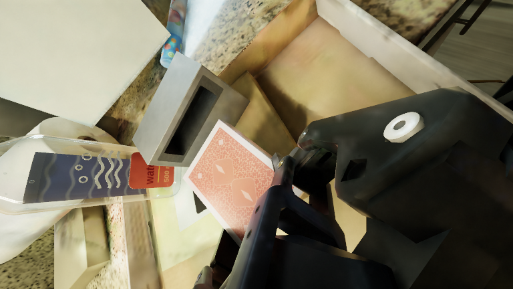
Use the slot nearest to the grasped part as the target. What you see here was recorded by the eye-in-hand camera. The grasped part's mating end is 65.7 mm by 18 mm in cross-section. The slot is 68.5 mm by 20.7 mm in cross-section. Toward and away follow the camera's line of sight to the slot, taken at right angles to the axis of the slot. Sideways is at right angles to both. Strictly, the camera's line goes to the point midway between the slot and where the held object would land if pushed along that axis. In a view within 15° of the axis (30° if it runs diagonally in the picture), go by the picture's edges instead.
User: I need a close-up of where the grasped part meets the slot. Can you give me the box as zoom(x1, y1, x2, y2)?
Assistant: zoom(90, 60, 280, 250)
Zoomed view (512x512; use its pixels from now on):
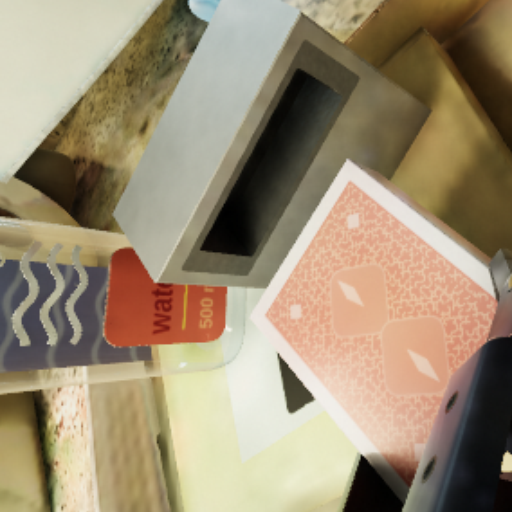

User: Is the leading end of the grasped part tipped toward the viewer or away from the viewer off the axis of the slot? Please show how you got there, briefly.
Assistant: If it were straight, the grasped part would be seen about 49° from end-on
It's seen about 53° from end-on
Its tail end leans 53 - 49 = 4° away from the viewer, so its leading end points toward the viewer
=> toward

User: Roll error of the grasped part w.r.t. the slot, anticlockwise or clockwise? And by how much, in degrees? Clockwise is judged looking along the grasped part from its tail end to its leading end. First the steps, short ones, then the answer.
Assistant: Across its leading end, its midline runs from [267, 316] to [363, 164]
Matched to the slot, that would run from [269, 316] to [361, 164]
So it's rolled about 2° clockwise
=> 2 degrees clockwise

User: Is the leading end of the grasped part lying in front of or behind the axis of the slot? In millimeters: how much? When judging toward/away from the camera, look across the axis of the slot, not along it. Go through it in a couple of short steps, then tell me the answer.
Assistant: Leading end at [314, 242], slot at [272, 170]
Gap along the axis ≈ 18.1 mm
Pushed straight in, it lands at [288, 216]
Its miss has a component of 44.0 px away from the viewer
Scale that way ≈ 2.18 px/mm
Offset = 44.0 / 2.18 = 20.2 mm
=> 20.2 mm behind
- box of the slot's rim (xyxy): [197, 67, 343, 257]
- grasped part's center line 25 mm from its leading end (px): [358, 284]
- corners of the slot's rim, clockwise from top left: [297, 67], [343, 95], [252, 257], [197, 250]
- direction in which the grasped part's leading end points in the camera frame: [-0.72, -0.55, 0.43]
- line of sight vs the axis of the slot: 39 degrees
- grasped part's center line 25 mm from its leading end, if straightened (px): [355, 283]
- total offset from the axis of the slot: 21.6 mm
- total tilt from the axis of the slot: 4 degrees
